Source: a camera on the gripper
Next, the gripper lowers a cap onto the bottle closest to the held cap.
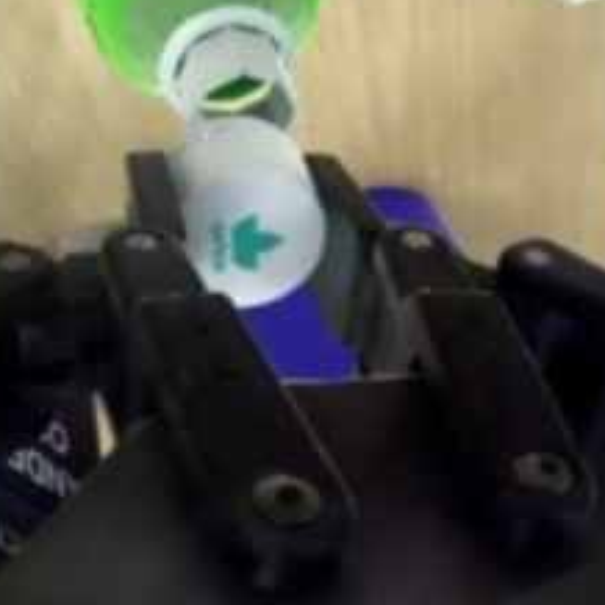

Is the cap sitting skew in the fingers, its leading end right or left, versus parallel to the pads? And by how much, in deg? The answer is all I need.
1 deg right
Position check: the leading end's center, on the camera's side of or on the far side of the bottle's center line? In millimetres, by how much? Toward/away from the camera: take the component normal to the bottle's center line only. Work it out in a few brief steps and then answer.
Leading end at (230,183), bottle at (244,118)
Gap along the axis ≈ 17.7 mm
Pushed straight on, it lands at (216,129)
Its miss has a component of 2.6 px away from the camera
Scale that way ≈ 3.73 px/mm
Offset = 2.6 / 3.73 = 0.7 mm
=> 0.7 mm to the far side
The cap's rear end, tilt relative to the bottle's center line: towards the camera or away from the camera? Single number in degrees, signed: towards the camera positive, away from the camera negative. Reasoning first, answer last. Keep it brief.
If it were straight, the cap would be seen about 42° from end-on
It's seen about 32° from end-on
Its rear end leans 42 - 32 = 10° towards the camera, so its leading end points away from the camera
=> 10
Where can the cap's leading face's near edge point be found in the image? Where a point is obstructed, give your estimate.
(210,118)
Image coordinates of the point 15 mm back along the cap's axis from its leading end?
(242,226)
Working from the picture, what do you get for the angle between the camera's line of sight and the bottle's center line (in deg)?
38
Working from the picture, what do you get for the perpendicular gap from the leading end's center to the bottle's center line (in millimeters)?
6.5
